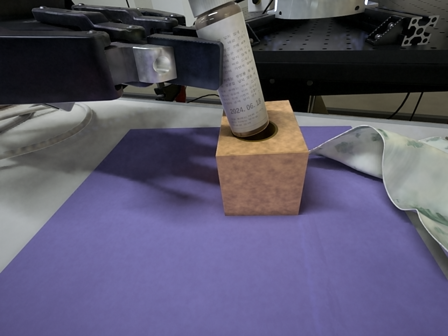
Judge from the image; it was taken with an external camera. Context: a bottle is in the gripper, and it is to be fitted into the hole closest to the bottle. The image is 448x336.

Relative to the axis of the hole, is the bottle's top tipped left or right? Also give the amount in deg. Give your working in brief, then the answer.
Bottom at [250, 128]
50 mm back along its center line: [224, 41]
If it were straight, that would be at [248, 36]
The difference has a component of 24.1 px left
At about 2.02 px/mm, that's 24.1 / 2.02 = 11.9 mm
Its top leans asin(11.9 / 50) = 14° that way, so its bottom points right
Final answer: 14° left

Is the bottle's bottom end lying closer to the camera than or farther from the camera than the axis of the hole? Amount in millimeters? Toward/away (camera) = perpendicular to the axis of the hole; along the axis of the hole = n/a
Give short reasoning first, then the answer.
Bottom at [250, 128], hole at [254, 129]
Gap along the axis ≈ 2.5 mm
Pushed straight in, it lands at [250, 131]
Its miss has a component of 2.0 px closer to the camera
Scale that way ≈ 0.79 px/mm
Offset = 2.0 / 0.79 = 2.5 mm
Final answer: 2.5 mm closer

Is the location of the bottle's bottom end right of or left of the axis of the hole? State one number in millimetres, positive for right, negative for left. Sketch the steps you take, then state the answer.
Bottom at [250, 128], hole at [254, 129]
Gap along the axis ≈ 2.5 mm
Pushed straight in, it lands at [250, 131]
Its miss has a component of 3.4 px left
Scale that way ≈ 1.57 px/mm
Offset = 3.4 / 1.57 = 2.2 mm
Final answer: -2.2

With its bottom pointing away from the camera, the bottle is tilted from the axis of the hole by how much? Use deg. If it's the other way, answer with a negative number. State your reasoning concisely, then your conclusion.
If it were straight, the bottle would be seen about 61° from end-on
It's seen about 66° from end-on
Its top leans 66 - 61 = 5° farther from the camera, so its bottom points closer to the camera
Final answer: -5

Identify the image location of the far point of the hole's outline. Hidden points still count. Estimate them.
[254, 119]

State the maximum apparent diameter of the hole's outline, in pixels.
42

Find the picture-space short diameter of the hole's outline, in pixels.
21
